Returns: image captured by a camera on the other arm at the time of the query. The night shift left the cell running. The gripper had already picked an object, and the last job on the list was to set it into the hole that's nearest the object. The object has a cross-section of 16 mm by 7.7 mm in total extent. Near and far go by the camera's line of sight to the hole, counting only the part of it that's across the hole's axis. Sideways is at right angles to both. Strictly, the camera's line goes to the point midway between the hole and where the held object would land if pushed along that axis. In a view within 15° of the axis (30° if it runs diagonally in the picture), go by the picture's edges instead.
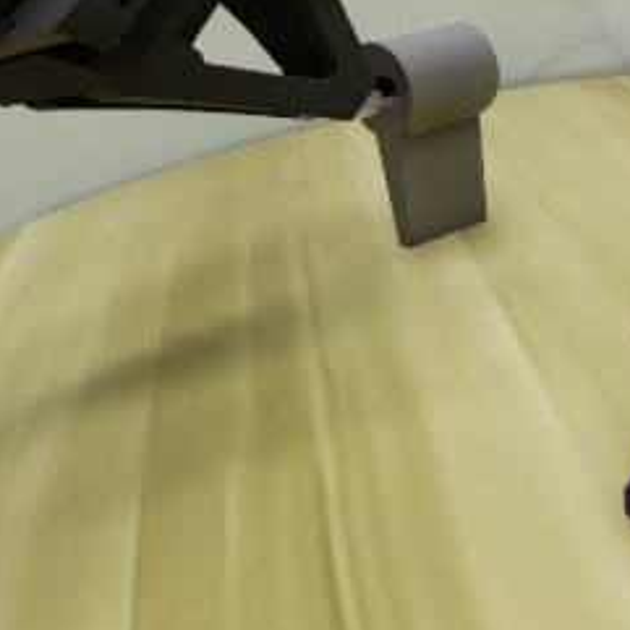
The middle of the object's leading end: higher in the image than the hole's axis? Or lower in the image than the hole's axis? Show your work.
Leading end at (366, 105), hole at (378, 91)
Gap along the axis ≈ 4.0 mm
Pushed straight in, it lands at (378, 101)
Its miss has a component of 10.4 px down in the image
Scale that way ≈ 3.14 px/mm
Offset = 10.4 / 3.14 = 3.3 mm
So: lower

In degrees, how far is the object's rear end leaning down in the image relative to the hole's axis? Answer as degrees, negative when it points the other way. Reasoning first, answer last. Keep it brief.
Leading end at (366, 105)
10 mm back along its center line: (335, 107)
If it were straight, that would be at (334, 115)
The difference has a component of 7.6 px up in the image
At about 3.2 px/mm, that's 7.6 / 3.2 = 2.4 mm
Its rear end leans asin(2.4 / 10) = 14° that way, so its leading end points down in the image
So: -14

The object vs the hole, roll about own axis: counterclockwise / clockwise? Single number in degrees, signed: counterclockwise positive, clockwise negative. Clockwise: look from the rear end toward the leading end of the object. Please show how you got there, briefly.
Across its leading end, its midline runs from (364, 93) to (367, 117)
Matched to the hole, that would run from (367, 93) to (364, 117)
So it's rolled about 15° counterclockwise
So: 15

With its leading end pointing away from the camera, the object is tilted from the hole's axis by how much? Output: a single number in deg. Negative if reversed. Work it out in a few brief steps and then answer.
Leading end at (366, 105)
10 mm back along its center line: (335, 107)
If it were straight, that would be at (334, 115)
The difference has a component of 2.6 px towards the camera
At about 1.87 px/mm, that's 2.6 / 1.87 = 1.4 mm
Its rear end leans asin(1.4 / 10) = 8° that way, so its leading end points away from the camera
So: 8

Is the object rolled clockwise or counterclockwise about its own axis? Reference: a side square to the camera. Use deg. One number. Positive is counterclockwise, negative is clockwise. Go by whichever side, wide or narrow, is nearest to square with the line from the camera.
12
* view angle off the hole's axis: 59°
